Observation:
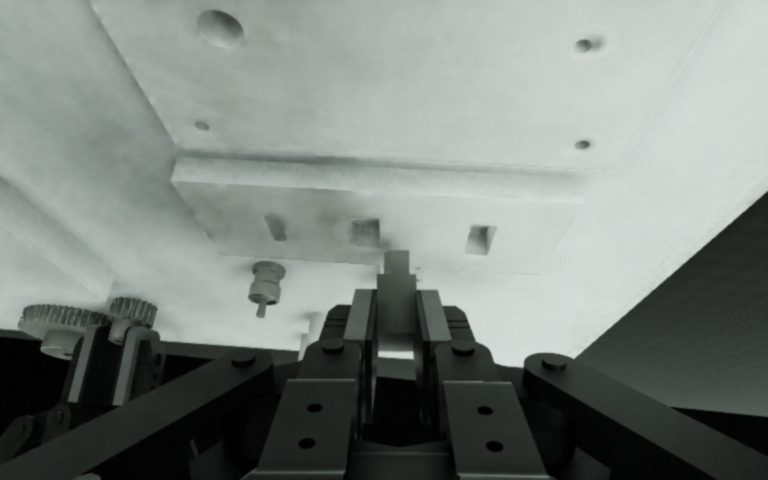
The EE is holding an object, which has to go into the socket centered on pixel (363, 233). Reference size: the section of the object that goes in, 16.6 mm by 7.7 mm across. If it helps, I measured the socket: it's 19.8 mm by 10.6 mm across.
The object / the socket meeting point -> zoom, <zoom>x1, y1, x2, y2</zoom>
<zoom>290, 200, 460, 370</zoom>
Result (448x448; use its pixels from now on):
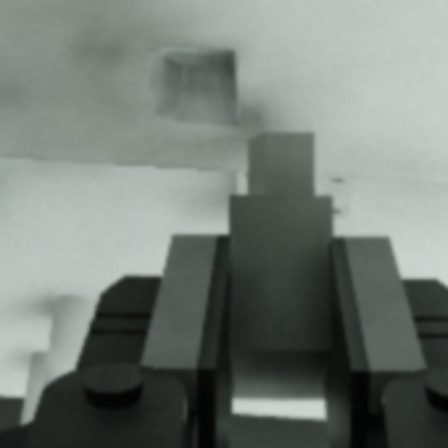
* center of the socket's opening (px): x=193, y=88
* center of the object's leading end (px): x=281, y=161
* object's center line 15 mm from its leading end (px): x=280, y=278
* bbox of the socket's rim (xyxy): [146, 48, 238, 126]
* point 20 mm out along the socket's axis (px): x=176, y=242
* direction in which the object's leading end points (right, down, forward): [0.02, -0.90, 0.44]
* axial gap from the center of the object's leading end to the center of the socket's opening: 7 mm
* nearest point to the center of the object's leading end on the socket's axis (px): x=187, y=140
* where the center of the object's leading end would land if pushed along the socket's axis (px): x=284, y=110

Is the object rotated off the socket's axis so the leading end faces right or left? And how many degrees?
left, 4 degrees

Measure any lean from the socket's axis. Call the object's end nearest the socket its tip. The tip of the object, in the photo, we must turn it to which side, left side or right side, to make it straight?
right

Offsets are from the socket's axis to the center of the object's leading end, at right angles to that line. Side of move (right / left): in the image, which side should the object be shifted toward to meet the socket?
Left

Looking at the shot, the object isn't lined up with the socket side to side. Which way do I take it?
Left

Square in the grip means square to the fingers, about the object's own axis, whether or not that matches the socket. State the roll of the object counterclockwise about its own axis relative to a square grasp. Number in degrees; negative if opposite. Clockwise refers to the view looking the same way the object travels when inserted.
0

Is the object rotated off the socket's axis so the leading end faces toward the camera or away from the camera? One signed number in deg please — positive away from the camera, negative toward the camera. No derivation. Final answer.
0

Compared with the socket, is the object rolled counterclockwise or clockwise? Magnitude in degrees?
0 degrees

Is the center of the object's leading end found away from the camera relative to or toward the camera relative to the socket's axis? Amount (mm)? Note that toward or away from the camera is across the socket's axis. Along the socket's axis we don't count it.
away, 3 mm

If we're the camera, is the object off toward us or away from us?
away from us
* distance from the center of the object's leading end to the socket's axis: 12 mm
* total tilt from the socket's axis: 4 degrees
